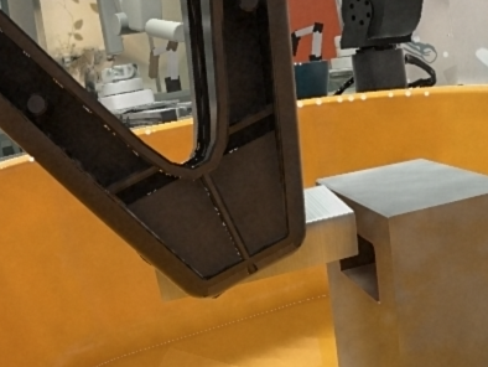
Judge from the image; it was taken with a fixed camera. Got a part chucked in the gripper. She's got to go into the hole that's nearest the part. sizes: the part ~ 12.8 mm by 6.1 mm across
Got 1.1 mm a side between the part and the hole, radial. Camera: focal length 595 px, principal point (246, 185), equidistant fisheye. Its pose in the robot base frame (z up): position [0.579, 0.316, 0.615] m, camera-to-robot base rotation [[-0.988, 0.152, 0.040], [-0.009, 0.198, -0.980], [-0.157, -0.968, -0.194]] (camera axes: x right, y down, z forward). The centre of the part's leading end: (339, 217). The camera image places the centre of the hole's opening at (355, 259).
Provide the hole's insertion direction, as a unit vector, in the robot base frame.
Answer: [-0.98, -0.21, 0.00]
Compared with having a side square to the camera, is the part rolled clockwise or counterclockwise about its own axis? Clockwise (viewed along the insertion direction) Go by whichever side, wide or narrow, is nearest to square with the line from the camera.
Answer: clockwise
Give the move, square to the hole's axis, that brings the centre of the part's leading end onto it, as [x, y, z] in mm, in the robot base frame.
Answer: [-0.3, 1.3, -6.2]
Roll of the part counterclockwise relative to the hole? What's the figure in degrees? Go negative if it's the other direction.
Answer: -8.3
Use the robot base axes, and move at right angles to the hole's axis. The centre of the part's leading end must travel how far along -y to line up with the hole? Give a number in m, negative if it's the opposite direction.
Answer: -0.0013
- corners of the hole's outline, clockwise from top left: (334, 219), (374, 244), (379, 304), (340, 271)
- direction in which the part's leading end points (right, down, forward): [0.96, -0.21, 0.16]
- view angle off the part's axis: 72.8°
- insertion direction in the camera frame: [0.97, -0.19, 0.17]
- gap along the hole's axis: 0.0012 m
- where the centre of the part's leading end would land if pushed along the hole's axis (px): (347, 215)
